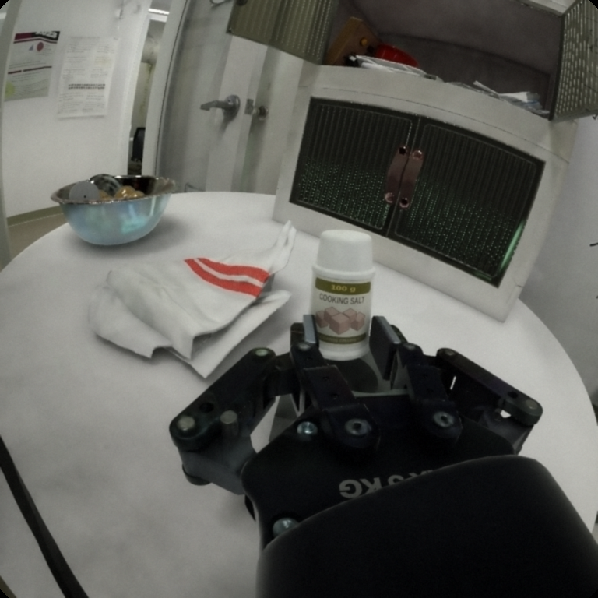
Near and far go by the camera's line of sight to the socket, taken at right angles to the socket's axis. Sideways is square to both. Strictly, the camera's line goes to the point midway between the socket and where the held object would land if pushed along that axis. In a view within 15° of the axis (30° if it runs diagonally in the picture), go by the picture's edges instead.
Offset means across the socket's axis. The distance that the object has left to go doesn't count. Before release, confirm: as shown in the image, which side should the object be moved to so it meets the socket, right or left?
Right
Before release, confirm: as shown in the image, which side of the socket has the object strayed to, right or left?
Left
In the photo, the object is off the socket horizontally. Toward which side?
The left side
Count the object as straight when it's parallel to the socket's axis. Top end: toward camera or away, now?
away
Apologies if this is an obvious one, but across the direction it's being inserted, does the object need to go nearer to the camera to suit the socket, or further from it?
nearer
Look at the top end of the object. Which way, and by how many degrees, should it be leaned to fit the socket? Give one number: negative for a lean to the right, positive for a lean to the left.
-11.7°
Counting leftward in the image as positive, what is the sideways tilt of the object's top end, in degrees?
11.7°
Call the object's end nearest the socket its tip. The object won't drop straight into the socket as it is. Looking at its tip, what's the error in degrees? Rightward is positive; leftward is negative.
+11.7°
